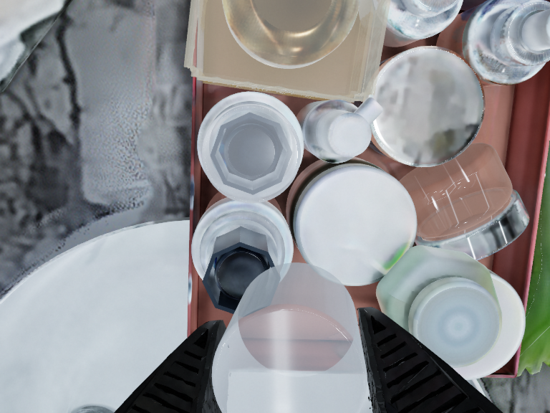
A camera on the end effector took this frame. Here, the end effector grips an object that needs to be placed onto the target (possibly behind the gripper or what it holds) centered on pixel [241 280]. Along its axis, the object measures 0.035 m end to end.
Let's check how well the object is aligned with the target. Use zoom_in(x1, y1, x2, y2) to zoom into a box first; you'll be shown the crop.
zoom_in(110, 143, 380, 413)
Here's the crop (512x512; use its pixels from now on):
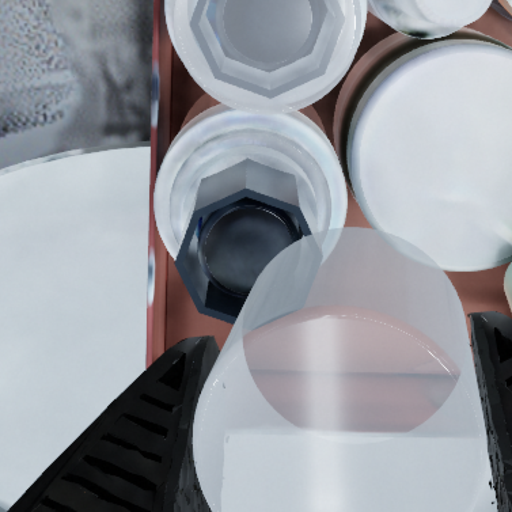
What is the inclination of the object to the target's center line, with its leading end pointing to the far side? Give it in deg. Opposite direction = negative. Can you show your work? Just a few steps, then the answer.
Leading end at (353, 336)
30 mm back along its center line: (340, 430)
If it were straight, that would be at (378, 442)
The difference has a component of 14.4 px to the near side
At about 8.43 px/mm, that's 14.4 / 8.43 = 1.7 mm
Its rear end leans asin(1.7 / 30) = 3° that way, so its leading end points to the far side
=> 3
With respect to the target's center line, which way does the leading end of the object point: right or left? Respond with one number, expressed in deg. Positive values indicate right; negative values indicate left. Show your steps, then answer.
Leading end at (353, 336)
30 mm back along its center line: (340, 430)
If it were straight, that would be at (378, 442)
The difference has a component of 36.6 px left
At about 9.09 px/mm, that's 36.6 / 9.09 = 4.0 mm
Its rear end leans asin(4.0 / 30) = 8° that way, so its leading end points right
=> 8
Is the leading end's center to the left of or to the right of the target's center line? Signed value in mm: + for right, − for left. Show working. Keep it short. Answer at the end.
Leading end at (353, 336), target at (249, 260)
Gap along the axis ≈ 37.4 mm
Pushed straight on, it lands at (334, 254)
Its miss has a component of 85.2 px right
Scale that way ≈ 5.72 px/mm
Offset = 85.2 / 5.72 = 14.9 mm
=> 14.9
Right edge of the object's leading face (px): (466, 329)
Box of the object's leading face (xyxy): [242, 227, 466, 442]
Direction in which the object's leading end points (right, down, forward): [0.09, -0.13, 0.99]
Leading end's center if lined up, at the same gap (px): (246, 345)
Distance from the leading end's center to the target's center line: 14.9 mm
